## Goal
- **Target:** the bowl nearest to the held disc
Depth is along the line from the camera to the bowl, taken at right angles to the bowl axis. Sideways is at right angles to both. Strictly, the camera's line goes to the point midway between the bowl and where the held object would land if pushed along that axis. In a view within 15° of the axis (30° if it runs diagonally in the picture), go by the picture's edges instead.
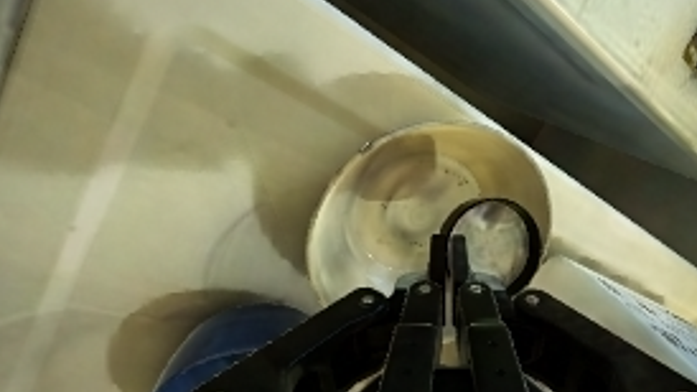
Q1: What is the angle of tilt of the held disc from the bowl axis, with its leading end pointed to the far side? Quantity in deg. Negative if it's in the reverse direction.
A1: 16.4

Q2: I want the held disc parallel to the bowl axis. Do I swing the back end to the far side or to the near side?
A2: far side

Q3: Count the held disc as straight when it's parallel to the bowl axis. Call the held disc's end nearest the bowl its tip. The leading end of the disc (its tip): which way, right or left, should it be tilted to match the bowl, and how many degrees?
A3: Right, 10.3°

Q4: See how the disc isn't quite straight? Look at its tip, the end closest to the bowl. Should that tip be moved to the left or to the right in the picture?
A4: Right

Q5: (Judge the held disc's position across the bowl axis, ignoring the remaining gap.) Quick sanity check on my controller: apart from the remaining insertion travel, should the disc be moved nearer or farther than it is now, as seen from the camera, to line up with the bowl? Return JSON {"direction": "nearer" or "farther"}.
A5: {"direction": "farther"}

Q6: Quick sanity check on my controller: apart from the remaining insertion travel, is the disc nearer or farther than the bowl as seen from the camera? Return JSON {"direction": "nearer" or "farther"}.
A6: {"direction": "nearer"}
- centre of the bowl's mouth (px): (441, 249)
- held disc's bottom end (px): (484, 246)
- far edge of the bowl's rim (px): (493, 318)
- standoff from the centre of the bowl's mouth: 25 mm
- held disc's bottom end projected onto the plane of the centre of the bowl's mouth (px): (466, 224)
